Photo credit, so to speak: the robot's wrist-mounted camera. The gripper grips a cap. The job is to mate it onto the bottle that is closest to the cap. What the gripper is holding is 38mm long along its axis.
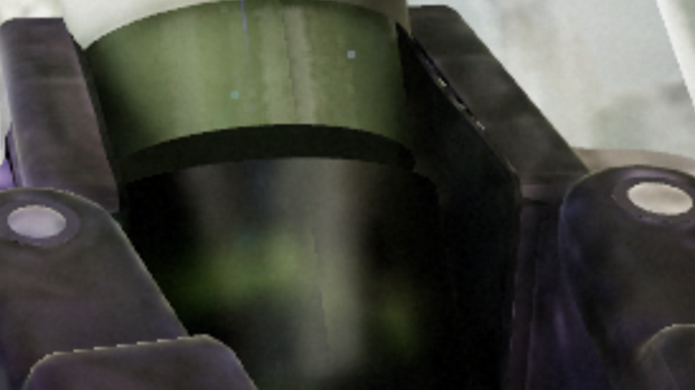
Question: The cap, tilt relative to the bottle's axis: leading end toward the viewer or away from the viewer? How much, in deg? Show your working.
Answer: If it were straight, the cap would be seen about 73° from end-on
It's seen about 75° from end-on
Its rear end leans 75 - 73 = 2° away from the viewer, so its leading end points toward the viewer
Final answer: toward, 2°
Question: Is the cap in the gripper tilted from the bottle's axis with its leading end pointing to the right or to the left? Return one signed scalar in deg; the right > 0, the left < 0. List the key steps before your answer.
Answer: Leading end at [254, 210]
10 mm back along its center line: [269, 327]
If it were straight, that would be at [269, 326]
The difference has a component of 0.8 px to the left
At about 12.2 px/mm, that's 0.8 / 12.2 = 0.1 mm
Its rear end leans asin(0.1 / 10) = 1° that way, so its leading end points to the right
Final answer: 1
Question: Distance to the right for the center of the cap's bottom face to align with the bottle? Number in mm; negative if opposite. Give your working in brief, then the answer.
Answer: Leading end at [254, 210], bottle at [253, 179]
Gap along the axis ≈ 2.6 mm
Pushed straight on, it lands at [250, 181]
Its miss has a component of 3.1 px to the left
Scale that way ≈ 11.73 px/mm
Offset = 3.1 / 11.73 = 0.3 mm
Final answer: 0.3
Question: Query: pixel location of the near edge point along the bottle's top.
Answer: [246, 125]
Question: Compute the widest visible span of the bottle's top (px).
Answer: 323 px
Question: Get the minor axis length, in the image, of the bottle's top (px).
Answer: 100 px
